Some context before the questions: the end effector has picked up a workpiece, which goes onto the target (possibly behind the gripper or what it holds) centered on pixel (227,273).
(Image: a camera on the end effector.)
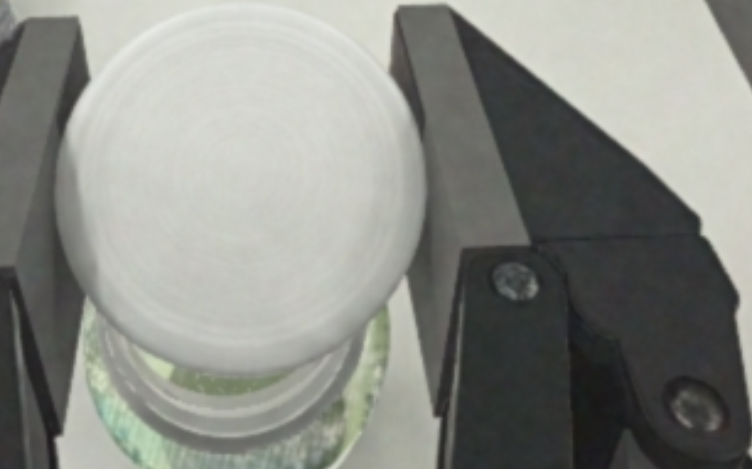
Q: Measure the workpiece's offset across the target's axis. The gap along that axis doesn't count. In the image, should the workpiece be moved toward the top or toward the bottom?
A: Bottom
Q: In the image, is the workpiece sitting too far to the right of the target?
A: Yes
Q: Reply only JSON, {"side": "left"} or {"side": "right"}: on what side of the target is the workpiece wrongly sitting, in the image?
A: {"side": "right"}
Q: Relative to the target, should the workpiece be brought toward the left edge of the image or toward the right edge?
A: It should be brought toward the left edge.
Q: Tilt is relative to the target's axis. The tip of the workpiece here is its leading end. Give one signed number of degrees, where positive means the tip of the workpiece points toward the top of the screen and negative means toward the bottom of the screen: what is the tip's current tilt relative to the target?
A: 10
